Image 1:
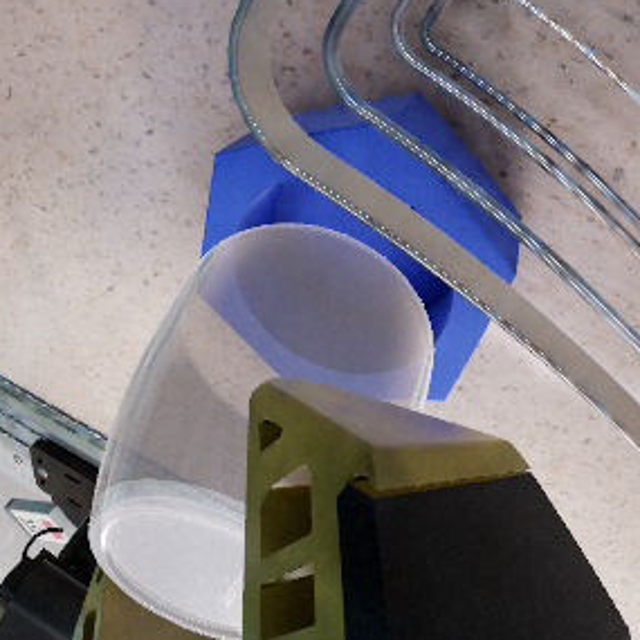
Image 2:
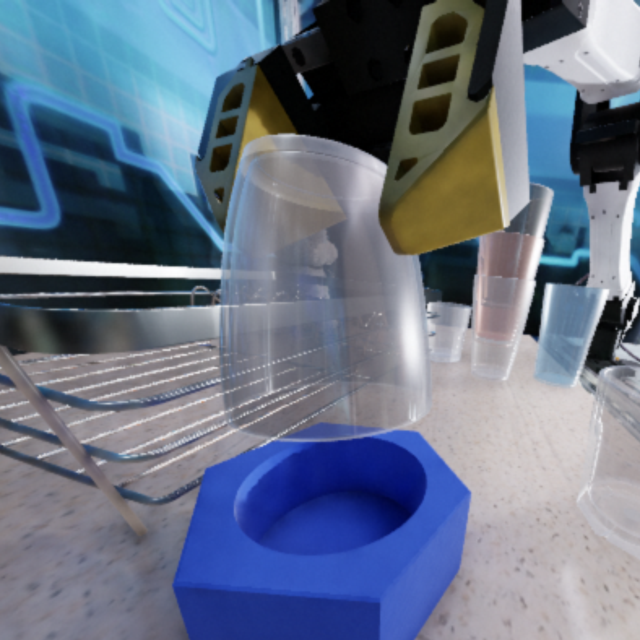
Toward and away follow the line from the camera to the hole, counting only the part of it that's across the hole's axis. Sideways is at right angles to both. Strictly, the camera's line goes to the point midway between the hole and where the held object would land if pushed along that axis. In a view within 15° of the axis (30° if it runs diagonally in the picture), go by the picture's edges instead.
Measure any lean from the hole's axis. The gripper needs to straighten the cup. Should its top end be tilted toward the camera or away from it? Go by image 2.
toward
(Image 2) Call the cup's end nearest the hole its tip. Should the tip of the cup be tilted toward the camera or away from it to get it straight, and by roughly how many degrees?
Away from the camera, 7°
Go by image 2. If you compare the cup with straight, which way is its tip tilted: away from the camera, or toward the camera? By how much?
Toward the camera, 7 degrees
